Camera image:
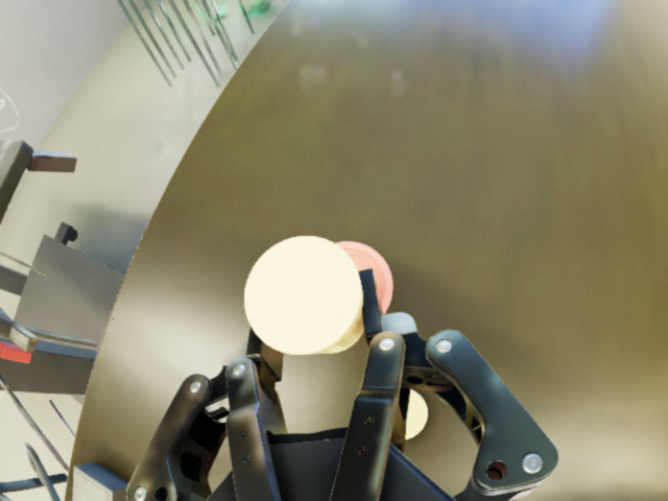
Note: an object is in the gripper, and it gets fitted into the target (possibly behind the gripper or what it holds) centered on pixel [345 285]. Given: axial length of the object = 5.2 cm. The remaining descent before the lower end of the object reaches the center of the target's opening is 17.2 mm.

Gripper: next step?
Tilt the object's top 5° right, pivoting on its bottom. Move the object 6 mm right and 21 mm up in the image. Then push it straight in.
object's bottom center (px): [330, 317]
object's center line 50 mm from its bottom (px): [301, 294]
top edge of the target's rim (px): [345, 247]
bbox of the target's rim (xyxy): [306, 247, 385, 325]
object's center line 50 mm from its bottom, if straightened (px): [311, 297]
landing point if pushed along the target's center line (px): [334, 321]
